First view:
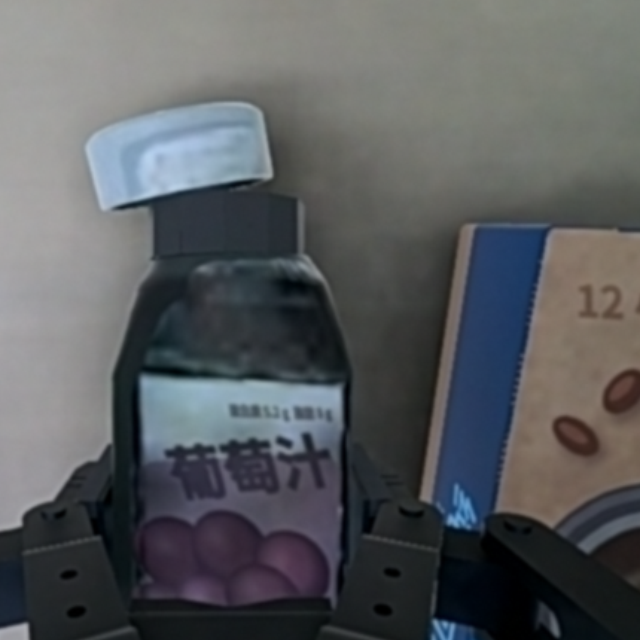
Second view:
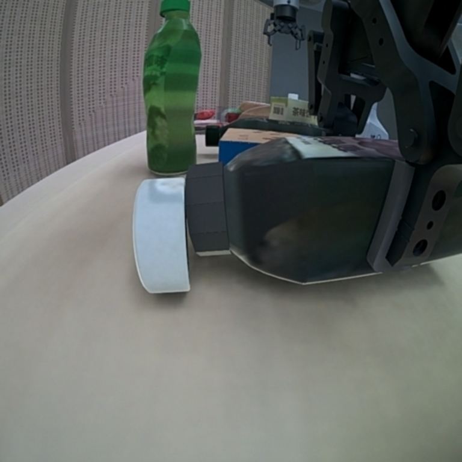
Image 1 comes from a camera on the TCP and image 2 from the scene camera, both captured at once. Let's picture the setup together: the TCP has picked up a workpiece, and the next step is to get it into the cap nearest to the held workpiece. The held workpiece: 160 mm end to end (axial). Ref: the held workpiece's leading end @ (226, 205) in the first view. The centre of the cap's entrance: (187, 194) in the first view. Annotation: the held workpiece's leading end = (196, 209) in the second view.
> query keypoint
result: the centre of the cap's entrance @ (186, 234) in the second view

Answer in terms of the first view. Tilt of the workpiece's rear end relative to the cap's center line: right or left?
Left
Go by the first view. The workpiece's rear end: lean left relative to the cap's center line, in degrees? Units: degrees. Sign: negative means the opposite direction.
10
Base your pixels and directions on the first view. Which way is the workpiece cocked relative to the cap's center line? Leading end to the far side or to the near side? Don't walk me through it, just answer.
Far side
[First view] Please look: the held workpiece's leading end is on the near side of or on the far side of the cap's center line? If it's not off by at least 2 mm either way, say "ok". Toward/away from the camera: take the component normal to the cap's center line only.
Near side
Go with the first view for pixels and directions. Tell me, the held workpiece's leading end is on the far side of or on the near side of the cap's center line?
Near side
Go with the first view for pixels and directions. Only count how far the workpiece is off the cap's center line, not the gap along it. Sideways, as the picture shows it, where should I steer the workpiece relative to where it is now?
Further left
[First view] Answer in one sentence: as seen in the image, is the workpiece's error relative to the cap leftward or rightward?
Its error is rightward.
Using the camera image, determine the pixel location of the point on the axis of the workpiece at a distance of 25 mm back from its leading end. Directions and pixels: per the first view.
(227, 310)
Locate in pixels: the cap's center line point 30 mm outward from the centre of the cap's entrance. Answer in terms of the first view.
(211, 312)
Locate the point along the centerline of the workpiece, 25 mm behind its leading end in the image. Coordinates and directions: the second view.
(258, 204)
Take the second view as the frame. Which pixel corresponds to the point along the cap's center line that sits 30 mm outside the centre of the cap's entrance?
(261, 230)
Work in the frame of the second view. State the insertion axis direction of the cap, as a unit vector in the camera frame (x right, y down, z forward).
[-0.98, 0.05, -0.17]
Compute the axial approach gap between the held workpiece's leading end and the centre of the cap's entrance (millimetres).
4.5 mm
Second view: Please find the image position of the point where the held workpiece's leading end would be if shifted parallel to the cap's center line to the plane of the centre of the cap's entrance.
(185, 210)
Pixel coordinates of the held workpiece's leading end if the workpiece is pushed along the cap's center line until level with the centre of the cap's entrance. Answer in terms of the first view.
(222, 185)
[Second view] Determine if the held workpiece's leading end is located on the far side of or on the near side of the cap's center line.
Far side
